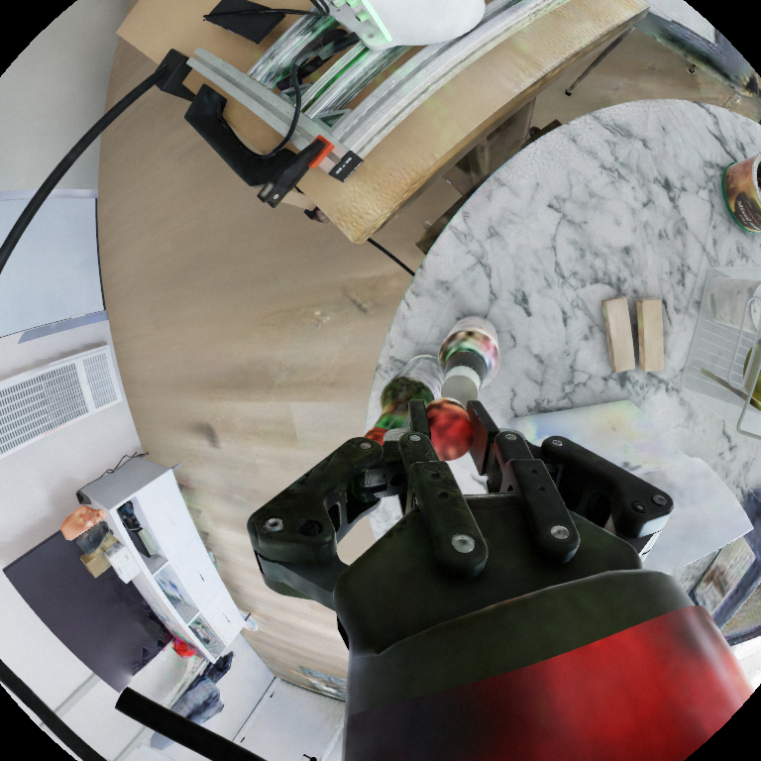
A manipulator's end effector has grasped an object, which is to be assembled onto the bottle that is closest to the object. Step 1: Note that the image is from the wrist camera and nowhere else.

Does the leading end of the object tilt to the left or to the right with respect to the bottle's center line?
Left

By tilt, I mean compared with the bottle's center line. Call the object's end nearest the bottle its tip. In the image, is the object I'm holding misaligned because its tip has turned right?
No

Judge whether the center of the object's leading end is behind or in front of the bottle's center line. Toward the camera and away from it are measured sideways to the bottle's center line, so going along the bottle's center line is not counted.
Behind

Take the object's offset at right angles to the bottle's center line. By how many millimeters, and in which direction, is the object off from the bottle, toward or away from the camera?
8.5 mm away from the camera

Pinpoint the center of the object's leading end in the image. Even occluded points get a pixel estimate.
[443, 419]

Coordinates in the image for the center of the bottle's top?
[459, 393]

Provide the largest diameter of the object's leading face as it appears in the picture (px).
49 px

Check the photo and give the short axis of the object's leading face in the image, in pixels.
43 px

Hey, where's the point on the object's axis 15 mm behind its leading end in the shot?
[448, 433]

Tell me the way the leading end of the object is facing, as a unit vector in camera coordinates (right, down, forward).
[0.02, -0.31, 0.95]

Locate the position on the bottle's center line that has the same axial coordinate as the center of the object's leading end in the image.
[455, 407]

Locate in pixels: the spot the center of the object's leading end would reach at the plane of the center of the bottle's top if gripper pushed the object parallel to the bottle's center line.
[449, 404]
